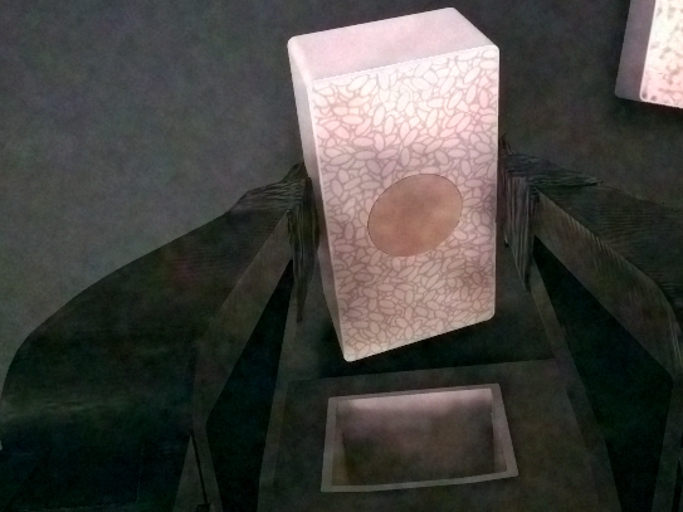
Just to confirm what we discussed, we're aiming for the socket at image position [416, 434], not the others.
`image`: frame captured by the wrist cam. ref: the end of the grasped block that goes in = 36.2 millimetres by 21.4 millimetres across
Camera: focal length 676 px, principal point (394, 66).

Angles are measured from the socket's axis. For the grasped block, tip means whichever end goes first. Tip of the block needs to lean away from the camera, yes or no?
No
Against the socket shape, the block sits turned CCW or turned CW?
CCW
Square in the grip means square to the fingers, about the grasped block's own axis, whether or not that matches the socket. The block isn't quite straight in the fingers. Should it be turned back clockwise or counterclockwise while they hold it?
It should be turned back clockwise, 15 degrees.
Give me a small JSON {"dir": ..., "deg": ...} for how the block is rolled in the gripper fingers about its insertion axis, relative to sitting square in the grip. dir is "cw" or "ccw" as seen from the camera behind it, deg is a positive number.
{"dir": "ccw", "deg": 15}
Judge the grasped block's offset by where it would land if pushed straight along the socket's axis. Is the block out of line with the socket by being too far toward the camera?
No
